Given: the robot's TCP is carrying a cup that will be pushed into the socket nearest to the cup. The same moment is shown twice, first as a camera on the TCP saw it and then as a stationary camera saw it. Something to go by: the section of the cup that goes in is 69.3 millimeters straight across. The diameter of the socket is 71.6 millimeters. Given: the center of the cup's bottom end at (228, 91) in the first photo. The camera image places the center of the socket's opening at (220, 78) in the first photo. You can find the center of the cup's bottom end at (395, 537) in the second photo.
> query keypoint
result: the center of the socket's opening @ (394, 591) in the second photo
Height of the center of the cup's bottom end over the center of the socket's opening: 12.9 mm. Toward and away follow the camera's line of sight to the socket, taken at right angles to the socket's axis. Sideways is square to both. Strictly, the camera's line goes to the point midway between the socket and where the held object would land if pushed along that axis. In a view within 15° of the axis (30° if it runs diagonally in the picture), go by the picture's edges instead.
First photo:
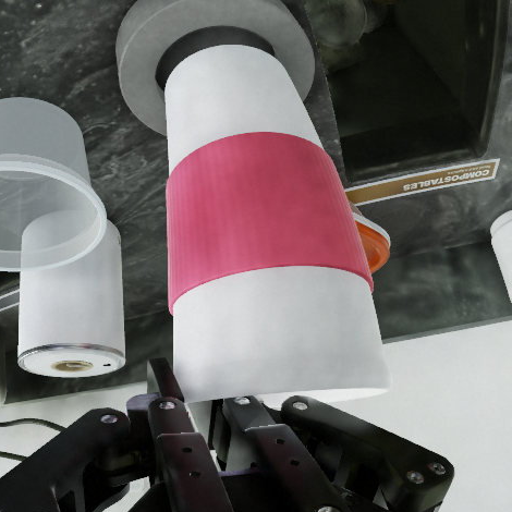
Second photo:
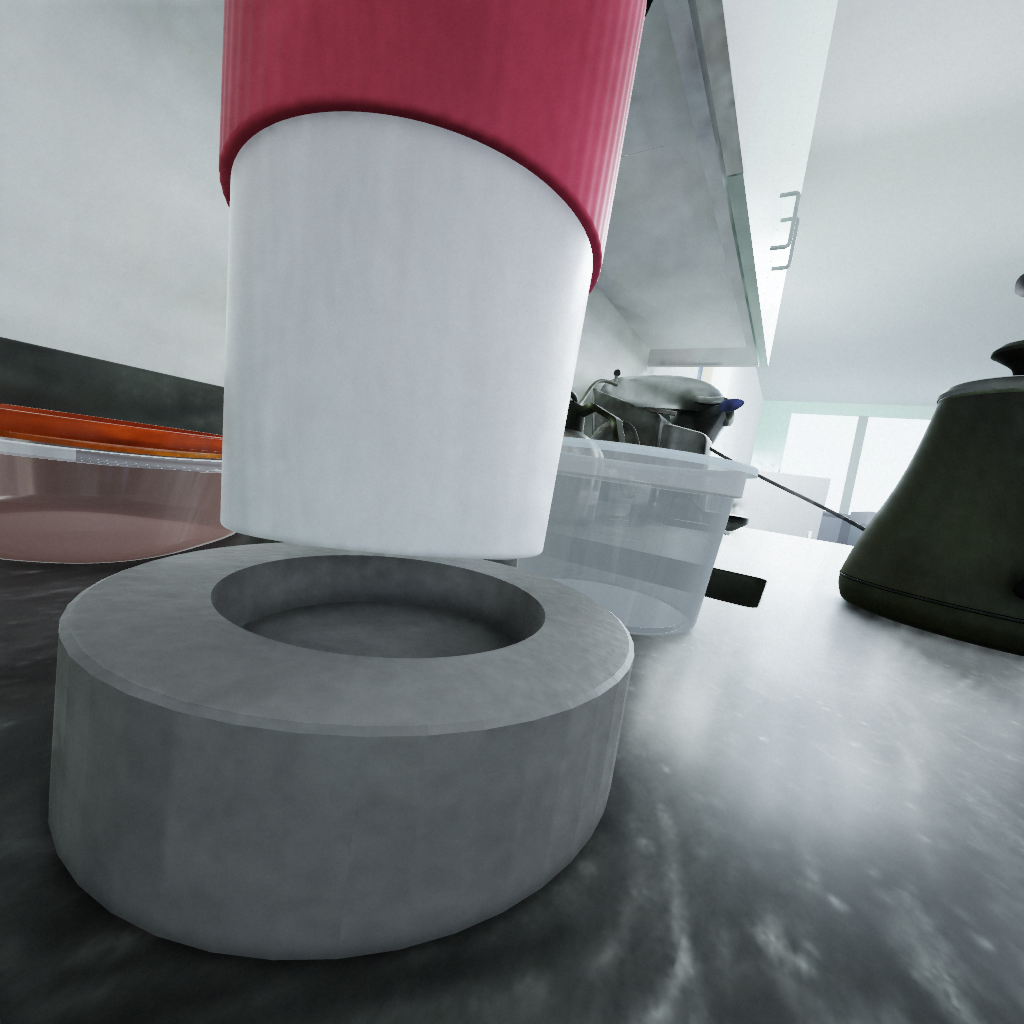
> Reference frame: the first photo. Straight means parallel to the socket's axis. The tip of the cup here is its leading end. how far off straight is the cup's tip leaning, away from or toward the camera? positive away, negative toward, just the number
-5°

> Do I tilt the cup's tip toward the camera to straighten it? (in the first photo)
No.

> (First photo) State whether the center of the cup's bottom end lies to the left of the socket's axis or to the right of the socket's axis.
right

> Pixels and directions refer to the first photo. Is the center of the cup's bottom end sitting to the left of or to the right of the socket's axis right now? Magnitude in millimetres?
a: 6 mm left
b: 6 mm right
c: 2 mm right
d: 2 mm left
c

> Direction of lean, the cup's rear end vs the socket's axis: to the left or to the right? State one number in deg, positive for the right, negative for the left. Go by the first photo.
-3

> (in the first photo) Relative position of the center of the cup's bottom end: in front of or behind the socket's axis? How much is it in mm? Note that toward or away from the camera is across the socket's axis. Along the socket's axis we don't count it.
0 mm
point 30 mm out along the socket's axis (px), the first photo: (231, 112)
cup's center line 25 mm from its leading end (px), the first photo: (237, 124)
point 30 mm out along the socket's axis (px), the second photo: (410, 464)
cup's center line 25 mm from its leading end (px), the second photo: (407, 428)
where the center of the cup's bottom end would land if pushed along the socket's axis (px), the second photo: (388, 592)
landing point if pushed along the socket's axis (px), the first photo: (223, 77)
